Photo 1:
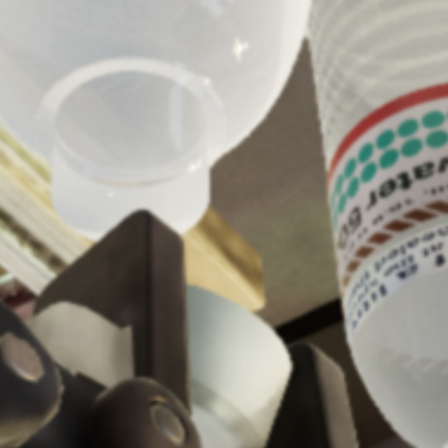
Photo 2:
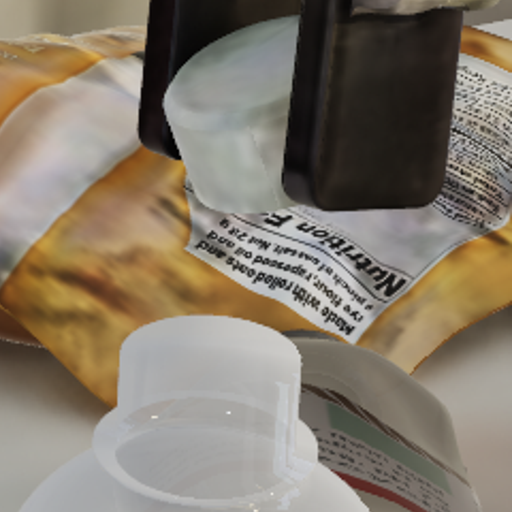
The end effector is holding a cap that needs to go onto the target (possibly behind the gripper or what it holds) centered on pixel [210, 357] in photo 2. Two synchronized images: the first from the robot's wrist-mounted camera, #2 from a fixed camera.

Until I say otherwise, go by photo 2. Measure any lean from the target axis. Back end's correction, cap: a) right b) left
a
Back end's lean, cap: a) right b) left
b
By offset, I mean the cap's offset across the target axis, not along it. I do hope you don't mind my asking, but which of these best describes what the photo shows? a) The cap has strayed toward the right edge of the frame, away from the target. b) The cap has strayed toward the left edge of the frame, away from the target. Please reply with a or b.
a
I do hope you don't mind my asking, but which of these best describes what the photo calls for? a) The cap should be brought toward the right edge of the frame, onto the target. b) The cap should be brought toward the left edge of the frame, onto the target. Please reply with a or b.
b
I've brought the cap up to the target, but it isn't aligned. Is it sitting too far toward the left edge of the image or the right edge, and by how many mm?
The right edge, 9.0 mm
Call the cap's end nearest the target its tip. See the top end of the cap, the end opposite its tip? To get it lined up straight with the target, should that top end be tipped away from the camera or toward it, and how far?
Away from the camera, 3 degrees.
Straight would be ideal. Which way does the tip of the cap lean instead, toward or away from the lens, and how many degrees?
Away from the lens, 3°
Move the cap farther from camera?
No
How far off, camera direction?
1.9 mm too far from the camera.
